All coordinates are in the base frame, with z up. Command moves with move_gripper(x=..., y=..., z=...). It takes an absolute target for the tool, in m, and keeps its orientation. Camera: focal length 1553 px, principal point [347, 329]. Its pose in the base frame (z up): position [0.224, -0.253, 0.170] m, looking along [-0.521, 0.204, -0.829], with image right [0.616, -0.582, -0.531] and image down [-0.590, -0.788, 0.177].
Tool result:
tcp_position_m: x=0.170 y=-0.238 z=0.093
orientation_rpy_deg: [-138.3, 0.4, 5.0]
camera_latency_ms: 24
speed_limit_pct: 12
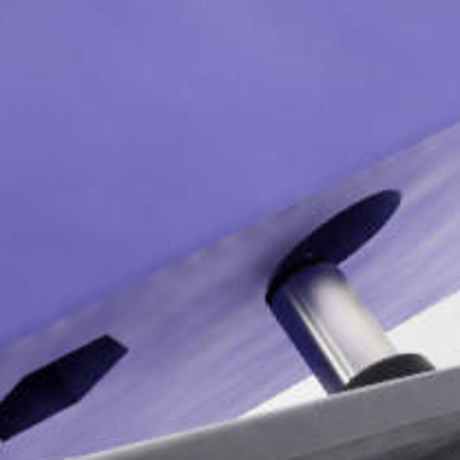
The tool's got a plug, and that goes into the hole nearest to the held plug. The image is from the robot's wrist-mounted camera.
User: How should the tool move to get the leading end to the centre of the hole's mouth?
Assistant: move_gripper(x=0.171, y=-0.236, z=0.087)
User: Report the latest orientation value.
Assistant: [-138.3, 0.4, 5.0]
